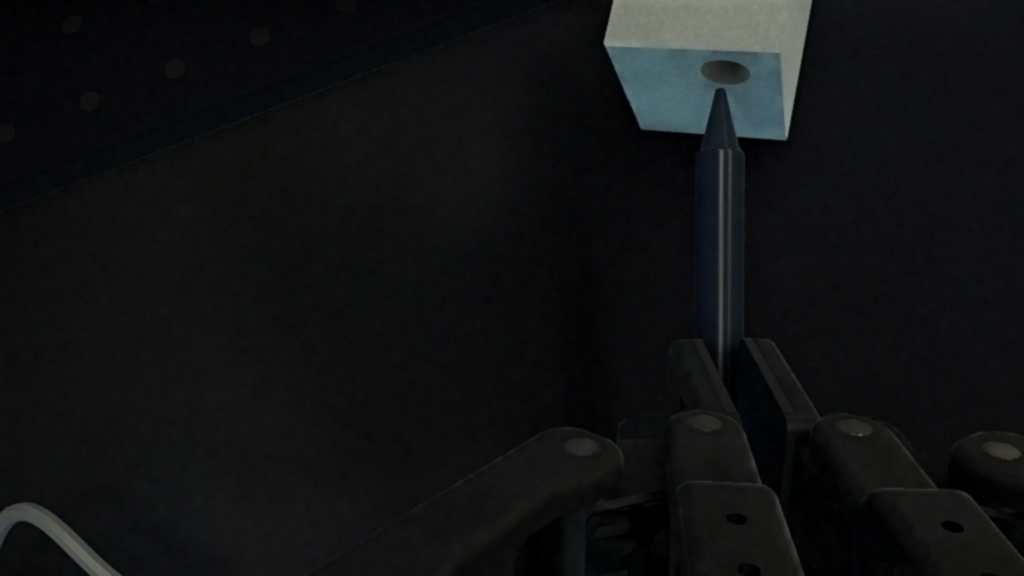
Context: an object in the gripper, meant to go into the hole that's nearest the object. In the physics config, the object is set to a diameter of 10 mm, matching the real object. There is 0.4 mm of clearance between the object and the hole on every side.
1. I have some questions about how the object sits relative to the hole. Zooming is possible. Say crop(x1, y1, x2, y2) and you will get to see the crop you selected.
crop(600, 0, 900, 300)
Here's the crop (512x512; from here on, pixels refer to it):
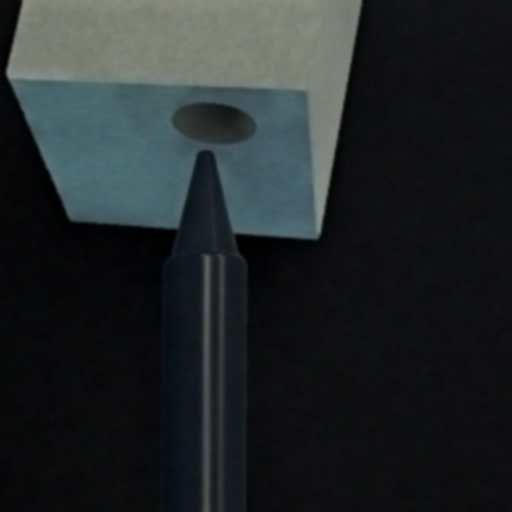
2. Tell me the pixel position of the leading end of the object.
(205, 151)
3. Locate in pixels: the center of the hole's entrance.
(213, 123)
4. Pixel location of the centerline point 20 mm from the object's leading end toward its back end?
(204, 308)
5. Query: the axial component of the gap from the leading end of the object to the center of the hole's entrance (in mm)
7.2
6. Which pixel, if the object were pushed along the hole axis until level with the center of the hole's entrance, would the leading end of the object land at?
(215, 99)
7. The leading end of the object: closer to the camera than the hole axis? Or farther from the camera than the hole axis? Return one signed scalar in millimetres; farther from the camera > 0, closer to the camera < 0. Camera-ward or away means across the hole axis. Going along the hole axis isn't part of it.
-6.3
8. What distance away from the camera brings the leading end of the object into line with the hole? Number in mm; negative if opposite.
6.3
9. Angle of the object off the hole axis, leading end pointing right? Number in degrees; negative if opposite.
-10
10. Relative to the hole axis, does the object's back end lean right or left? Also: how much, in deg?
10° right
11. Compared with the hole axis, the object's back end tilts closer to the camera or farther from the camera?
farther
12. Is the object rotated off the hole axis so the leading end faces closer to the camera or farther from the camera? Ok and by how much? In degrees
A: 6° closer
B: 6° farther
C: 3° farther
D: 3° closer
A
